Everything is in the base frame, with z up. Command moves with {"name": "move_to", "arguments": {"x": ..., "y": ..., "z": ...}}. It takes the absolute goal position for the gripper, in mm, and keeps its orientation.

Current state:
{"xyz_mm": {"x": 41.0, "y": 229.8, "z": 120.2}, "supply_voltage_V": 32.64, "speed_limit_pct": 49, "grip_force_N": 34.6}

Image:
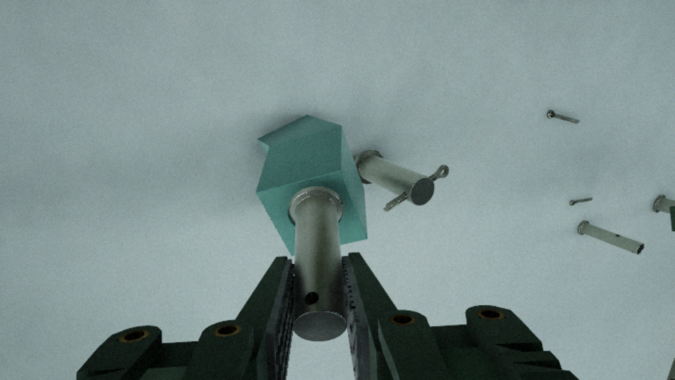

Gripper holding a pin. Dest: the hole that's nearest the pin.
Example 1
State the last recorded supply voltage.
32.64 V
